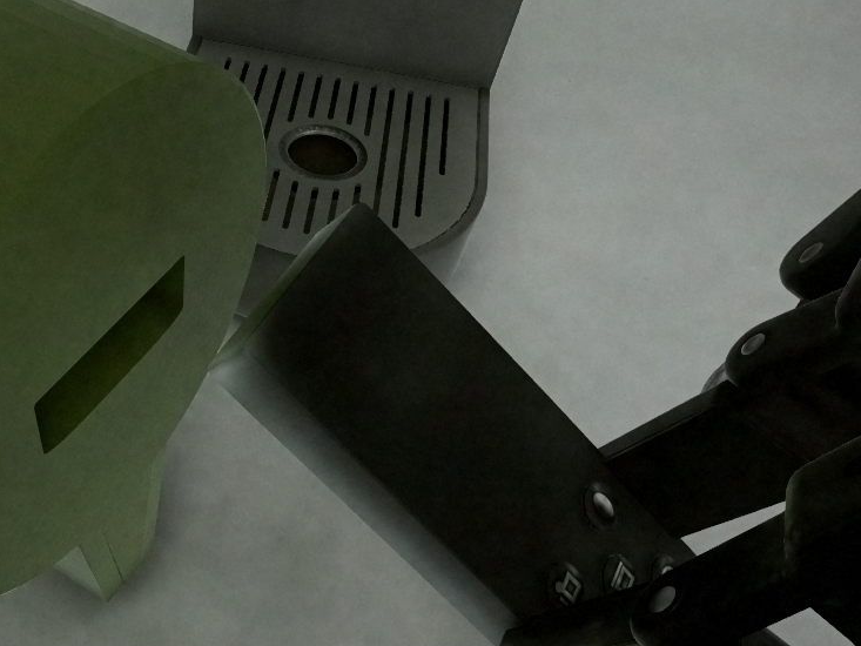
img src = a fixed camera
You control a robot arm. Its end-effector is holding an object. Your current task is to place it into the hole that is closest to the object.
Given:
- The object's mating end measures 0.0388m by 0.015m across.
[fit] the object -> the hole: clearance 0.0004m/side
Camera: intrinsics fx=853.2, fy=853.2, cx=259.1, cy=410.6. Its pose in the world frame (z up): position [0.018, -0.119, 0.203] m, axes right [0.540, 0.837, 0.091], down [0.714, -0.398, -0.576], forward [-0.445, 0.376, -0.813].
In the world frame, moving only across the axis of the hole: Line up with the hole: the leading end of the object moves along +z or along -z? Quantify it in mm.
10 mm -z
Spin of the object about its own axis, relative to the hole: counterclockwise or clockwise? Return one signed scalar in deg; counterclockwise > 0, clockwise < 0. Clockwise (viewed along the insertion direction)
3
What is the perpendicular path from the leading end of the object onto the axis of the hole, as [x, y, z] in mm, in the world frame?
[9.4, -19.7, -10.4]
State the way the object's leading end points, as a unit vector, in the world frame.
[-0.77, -0.40, 0.50]
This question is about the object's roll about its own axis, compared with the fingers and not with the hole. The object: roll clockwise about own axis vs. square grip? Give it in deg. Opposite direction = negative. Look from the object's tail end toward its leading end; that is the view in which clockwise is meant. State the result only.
-1
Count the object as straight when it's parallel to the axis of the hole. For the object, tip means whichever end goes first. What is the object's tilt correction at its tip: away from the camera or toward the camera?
The tip needs 26° away from the camera.
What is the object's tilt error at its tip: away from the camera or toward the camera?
The tip is off by 26° toward the camera.
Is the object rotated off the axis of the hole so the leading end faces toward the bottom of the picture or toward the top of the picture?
Up
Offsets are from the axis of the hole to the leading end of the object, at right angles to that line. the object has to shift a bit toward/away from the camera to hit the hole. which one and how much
toward, 5 mm
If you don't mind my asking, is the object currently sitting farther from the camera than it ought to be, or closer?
farther
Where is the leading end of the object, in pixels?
(282, 282)
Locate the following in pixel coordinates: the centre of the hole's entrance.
(117, 354)
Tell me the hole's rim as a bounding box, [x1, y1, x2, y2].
[33, 253, 184, 461]
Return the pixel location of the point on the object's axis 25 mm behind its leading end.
(382, 384)
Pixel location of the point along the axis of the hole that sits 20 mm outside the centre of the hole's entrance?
(216, 410)
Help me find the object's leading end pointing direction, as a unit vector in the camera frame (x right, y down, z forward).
[-0.70, -0.68, -0.22]
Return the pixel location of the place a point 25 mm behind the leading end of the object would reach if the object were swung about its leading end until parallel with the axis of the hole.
(415, 351)
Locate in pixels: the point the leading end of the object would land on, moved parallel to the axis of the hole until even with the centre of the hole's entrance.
(191, 236)
